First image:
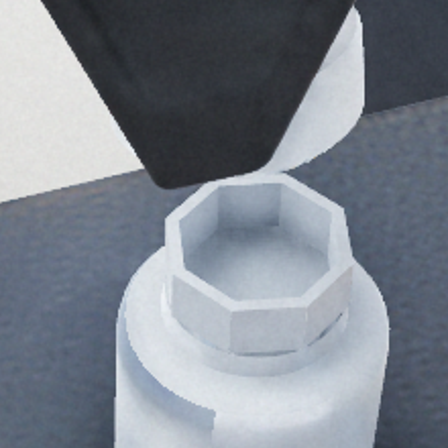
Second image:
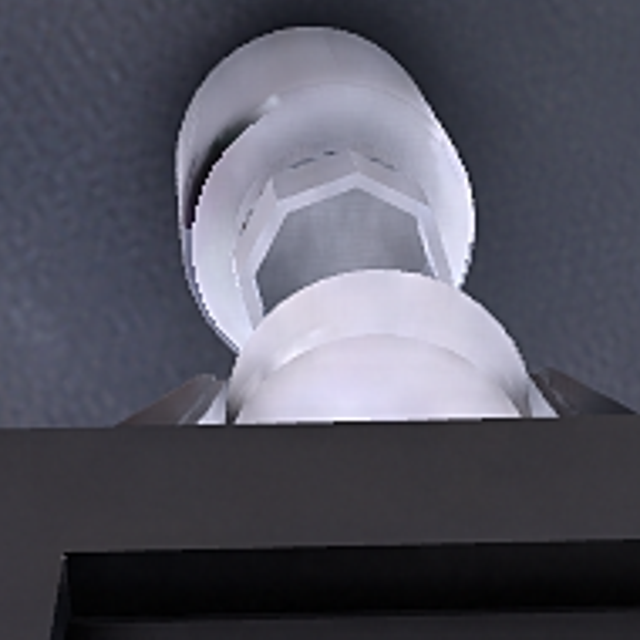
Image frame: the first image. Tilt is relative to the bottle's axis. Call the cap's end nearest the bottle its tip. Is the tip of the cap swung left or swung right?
It's swung right.

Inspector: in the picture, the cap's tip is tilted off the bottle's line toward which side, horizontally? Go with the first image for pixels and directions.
Right

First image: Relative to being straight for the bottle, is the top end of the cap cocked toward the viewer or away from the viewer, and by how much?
Away from the viewer, 10°

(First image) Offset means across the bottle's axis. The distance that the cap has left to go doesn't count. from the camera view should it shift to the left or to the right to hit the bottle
to the right

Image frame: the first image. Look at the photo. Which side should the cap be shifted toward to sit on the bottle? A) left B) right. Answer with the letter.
B
